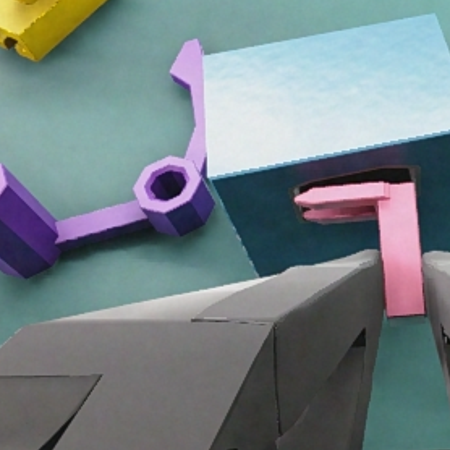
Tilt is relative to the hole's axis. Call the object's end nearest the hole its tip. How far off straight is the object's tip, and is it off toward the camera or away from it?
12°, toward the camera
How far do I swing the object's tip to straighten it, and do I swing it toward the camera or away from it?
12°, away from the camera
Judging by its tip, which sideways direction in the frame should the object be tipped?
Left
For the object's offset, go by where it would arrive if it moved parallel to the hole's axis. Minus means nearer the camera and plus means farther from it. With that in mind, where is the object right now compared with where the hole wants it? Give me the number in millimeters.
-5.3 mm
